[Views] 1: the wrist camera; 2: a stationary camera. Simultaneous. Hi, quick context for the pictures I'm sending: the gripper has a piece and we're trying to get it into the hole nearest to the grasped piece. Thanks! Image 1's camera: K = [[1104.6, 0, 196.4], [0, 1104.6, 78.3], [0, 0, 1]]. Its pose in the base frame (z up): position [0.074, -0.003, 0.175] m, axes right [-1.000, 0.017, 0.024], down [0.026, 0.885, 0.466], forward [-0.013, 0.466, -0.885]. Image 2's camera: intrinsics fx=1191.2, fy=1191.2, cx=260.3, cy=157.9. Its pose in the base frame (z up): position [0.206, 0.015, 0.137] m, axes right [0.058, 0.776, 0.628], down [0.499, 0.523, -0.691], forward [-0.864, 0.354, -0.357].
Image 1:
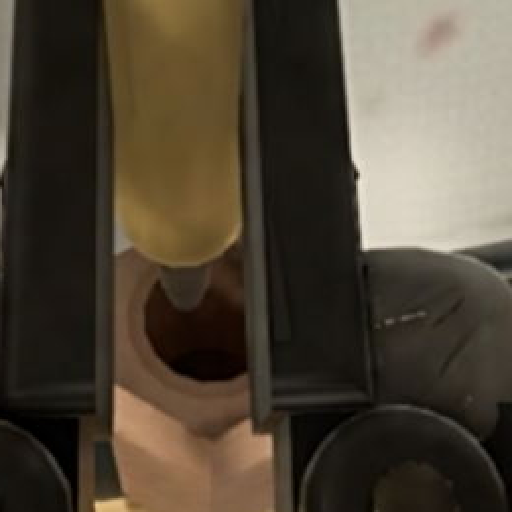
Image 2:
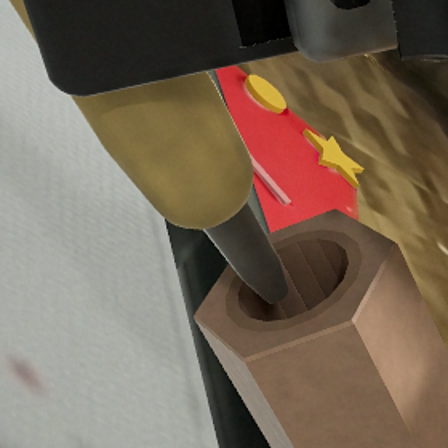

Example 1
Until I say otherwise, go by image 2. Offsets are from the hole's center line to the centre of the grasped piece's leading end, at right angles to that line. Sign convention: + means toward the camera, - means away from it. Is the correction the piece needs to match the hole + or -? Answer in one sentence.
The correction is -.
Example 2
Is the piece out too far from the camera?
No
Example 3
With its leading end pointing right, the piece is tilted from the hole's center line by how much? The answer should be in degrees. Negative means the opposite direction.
4
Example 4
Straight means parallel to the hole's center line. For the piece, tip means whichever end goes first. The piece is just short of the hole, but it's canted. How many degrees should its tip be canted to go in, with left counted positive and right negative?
+4°
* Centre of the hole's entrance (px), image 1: (211, 316)
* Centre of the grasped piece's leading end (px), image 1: (186, 298)
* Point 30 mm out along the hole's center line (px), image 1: (213, 197)
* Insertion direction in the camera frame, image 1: [0.00, 0.57, 0.82]
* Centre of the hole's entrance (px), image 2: (292, 278)
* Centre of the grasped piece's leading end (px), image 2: (277, 294)
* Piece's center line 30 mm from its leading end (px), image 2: (168, 128)
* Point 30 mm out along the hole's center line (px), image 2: (200, 106)
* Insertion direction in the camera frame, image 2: [0.40, 0.78, 0.48]
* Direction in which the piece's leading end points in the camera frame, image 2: [0.47, 0.75, 0.47]
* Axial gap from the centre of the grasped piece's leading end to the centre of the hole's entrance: 1 mm
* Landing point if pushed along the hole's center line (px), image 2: (279, 297)
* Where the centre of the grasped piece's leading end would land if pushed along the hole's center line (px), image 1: (186, 300)
